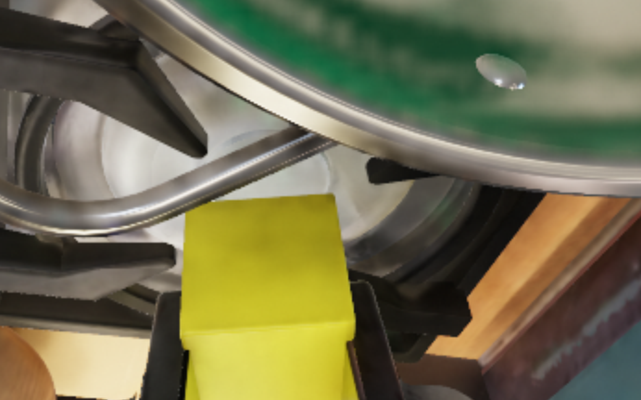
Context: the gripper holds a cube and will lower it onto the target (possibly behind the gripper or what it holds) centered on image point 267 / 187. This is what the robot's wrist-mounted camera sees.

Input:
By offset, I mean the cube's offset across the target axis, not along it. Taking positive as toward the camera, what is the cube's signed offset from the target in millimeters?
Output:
+6.9 mm
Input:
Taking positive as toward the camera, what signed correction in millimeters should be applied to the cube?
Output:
-6.9 mm
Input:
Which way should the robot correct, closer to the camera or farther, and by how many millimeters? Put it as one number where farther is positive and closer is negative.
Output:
+6.9 mm
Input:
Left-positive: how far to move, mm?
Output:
-1.9 mm
